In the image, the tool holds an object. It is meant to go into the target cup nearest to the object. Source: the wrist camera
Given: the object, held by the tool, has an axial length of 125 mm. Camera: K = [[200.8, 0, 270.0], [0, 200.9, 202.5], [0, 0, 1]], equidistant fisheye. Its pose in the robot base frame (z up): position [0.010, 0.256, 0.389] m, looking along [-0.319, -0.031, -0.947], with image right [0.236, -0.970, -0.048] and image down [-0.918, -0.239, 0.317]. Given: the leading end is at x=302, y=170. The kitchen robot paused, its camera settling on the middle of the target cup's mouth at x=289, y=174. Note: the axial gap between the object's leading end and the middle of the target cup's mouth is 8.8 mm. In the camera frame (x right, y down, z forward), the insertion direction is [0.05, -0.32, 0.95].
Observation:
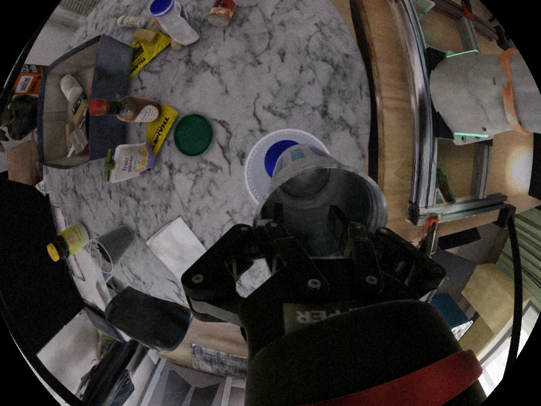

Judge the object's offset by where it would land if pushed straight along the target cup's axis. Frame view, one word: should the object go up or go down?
down
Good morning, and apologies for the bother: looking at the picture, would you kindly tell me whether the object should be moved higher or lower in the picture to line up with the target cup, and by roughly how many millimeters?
Lower, by 8 mm
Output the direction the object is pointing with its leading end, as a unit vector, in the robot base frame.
[0.18, 0.07, -0.98]
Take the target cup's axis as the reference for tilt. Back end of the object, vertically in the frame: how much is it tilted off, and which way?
11°, down
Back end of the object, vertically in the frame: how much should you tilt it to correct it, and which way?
11°, up
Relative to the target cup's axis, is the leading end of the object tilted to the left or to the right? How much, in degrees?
2° left
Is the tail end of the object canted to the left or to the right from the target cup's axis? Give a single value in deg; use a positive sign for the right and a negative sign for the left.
+2
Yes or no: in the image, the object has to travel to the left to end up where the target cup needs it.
Yes
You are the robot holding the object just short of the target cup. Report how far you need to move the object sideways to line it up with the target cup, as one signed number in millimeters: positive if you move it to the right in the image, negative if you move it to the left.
-15 mm
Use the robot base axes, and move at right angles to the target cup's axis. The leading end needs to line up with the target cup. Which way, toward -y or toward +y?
+y
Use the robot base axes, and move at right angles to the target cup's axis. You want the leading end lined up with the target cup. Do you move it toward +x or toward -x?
-x
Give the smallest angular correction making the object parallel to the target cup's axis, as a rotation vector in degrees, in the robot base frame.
[-4, 10, 0]
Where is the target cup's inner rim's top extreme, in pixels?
x=290, y=130
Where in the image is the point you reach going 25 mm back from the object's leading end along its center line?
x=305, y=178
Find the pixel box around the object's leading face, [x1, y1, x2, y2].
[276, 144, 328, 194]
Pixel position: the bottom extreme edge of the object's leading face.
x=301, y=194
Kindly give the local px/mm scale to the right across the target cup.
0.8
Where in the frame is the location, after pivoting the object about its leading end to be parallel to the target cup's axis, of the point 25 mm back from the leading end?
x=305, y=174
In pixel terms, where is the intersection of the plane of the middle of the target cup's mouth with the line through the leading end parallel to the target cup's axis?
x=301, y=169
